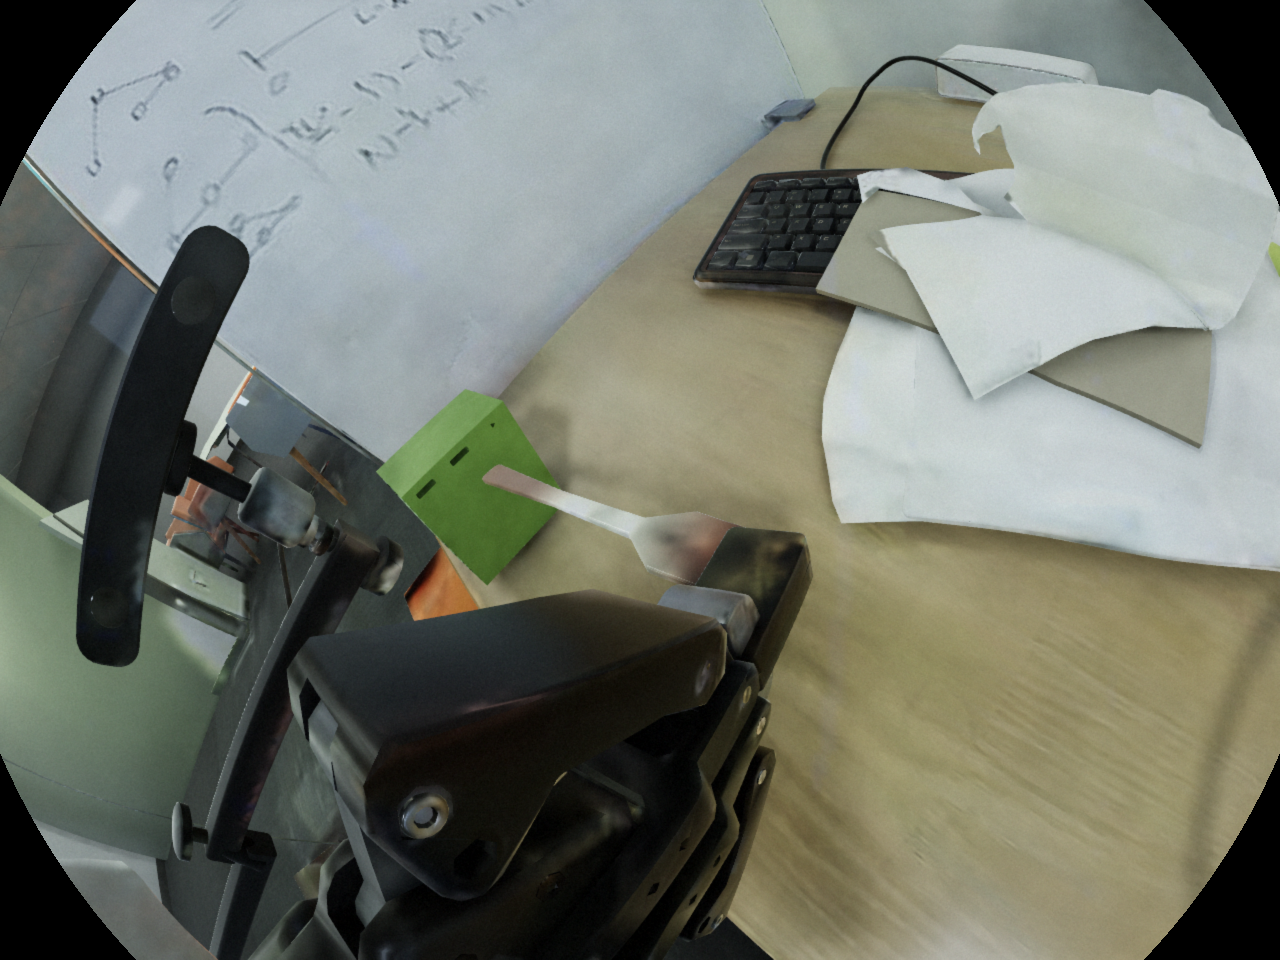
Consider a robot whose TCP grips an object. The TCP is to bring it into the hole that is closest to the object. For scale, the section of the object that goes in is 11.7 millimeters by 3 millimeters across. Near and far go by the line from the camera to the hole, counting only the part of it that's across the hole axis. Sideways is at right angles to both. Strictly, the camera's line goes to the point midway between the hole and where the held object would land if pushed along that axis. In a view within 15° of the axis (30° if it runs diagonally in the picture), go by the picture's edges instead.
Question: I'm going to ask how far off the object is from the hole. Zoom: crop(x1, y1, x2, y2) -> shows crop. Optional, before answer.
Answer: crop(440, 370, 580, 510)
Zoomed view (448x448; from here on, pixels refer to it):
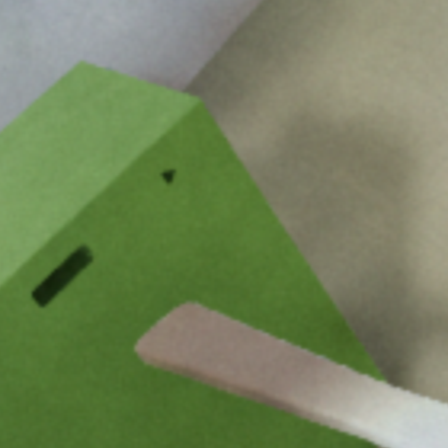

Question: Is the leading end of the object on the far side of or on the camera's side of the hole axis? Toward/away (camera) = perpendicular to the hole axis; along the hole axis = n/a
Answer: far side

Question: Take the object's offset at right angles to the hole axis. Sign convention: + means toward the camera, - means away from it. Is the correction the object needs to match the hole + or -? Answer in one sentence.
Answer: The correction is +.

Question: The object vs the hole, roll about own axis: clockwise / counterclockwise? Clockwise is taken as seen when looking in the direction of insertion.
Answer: clockwise

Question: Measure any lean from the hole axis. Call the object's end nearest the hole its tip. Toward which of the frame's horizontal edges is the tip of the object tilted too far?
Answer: Toward the bottom edge

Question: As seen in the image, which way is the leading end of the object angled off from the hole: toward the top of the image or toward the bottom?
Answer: bottom

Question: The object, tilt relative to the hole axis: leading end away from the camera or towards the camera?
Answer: away

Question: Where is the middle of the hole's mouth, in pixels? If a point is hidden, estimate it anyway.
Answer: x=62, y=275

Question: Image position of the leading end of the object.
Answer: x=161, y=329

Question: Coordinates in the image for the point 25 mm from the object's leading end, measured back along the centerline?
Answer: x=240, y=359

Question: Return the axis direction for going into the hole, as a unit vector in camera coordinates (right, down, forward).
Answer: [-0.71, -0.28, 0.64]

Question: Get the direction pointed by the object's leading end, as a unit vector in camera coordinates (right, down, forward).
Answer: [-0.68, -0.18, 0.71]

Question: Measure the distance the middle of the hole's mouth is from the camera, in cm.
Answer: 25.5 cm

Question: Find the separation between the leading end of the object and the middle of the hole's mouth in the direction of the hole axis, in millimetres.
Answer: 28.7

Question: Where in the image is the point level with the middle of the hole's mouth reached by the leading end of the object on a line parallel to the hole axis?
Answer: x=79, y=281

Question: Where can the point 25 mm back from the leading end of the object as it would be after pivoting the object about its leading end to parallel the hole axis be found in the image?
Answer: x=248, y=379

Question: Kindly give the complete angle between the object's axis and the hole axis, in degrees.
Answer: 7
